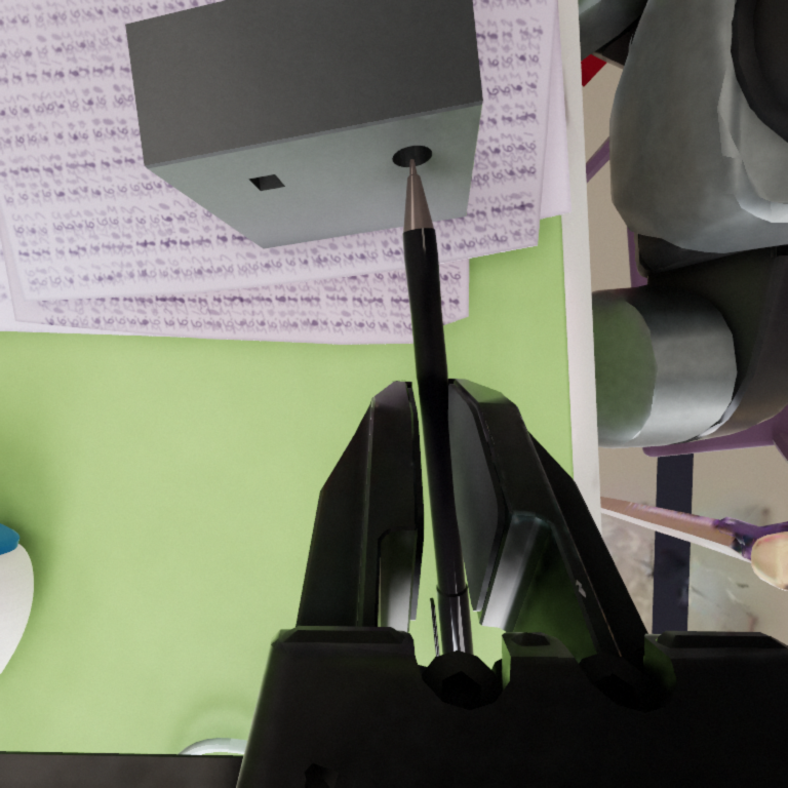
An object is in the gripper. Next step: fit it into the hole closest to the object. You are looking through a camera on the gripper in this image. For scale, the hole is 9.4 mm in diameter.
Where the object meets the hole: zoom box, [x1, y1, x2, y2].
[320, 100, 530, 310]
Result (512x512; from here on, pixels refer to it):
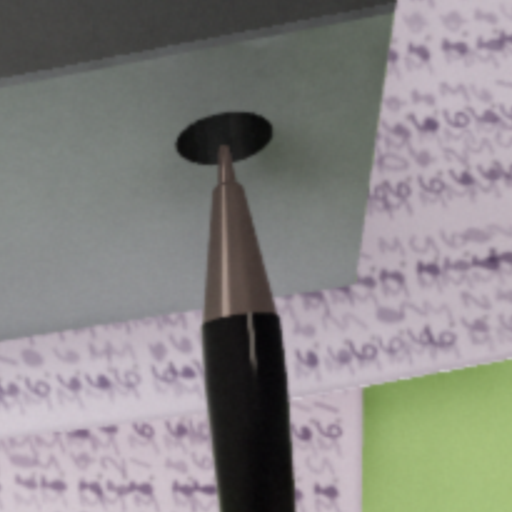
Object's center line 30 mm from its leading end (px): (254, 470)
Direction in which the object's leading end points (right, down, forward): [-0.11, -0.98, -0.17]
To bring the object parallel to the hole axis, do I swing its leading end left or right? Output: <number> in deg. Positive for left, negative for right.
1.1
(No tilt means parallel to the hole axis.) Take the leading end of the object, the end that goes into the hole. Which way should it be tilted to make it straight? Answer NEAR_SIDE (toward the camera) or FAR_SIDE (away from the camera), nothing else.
FAR_SIDE
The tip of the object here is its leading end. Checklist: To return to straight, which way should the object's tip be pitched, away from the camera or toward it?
The tip should be pitched 7.8° away from the camera.
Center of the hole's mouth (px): (224, 139)
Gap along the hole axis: 1.6 mm
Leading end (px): (223, 144)
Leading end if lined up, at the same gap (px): (226, 156)
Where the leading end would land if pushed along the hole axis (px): (221, 127)
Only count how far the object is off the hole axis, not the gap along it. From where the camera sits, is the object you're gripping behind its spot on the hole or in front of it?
In front
